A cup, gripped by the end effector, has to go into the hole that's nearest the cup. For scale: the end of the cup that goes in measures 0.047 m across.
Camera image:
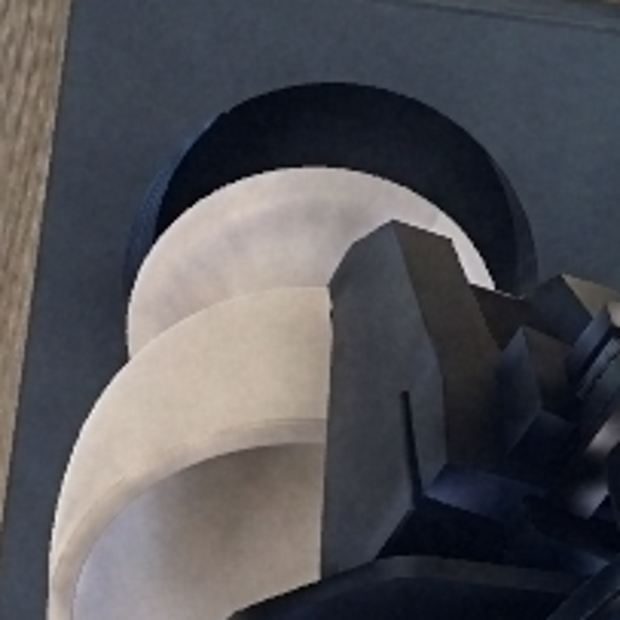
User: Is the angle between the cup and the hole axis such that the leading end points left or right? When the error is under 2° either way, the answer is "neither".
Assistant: neither
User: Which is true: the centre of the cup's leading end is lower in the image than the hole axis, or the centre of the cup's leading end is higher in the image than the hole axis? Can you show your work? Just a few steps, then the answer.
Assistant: Leading end at (311, 330), hole at (326, 291)
Gap along the axis ≈ 19.0 mm
Pushed straight in, it lands at (315, 306)
Its miss has a component of 15.0 px toward the bottom of the picture
Scale that way ≈ 7.78 px/mm
Offset = 15.0 / 7.78 = 1.9 mm
=> lower
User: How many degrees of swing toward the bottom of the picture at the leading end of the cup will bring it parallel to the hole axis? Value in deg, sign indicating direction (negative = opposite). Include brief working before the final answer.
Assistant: Leading end at (311, 330)
30 mm back along its center line: (308, 473)
If it were straight, that would be at (302, 379)
The difference has a component of 98.0 px toward the bottom of the picture
At about 9.57 px/mm, that's 98.0 / 9.57 = 10.2 mm
Its back end leans asin(10.2 / 30) = 20° that way, so its leading end points toward the top of the picture
=> 20
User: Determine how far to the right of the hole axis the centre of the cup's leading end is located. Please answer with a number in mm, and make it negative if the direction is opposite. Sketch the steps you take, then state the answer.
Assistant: Leading end at (311, 330), hole at (326, 291)
Gap along the axis ≈ 19.0 mm
Pushed straight in, it lands at (315, 306)
Its miss has a component of 10.5 px left
Scale that way ≈ 7.92 px/mm
Offset = 10.5 / 7.92 = 1.3 mm
=> -1.3
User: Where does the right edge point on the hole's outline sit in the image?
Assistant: (538, 296)
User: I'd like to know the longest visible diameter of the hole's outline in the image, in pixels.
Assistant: 417 px
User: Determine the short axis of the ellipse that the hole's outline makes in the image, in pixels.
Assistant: 407 px
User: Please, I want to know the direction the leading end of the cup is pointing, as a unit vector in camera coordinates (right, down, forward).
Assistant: [0.12, -0.52, 0.84]
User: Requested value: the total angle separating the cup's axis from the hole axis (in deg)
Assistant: 20°
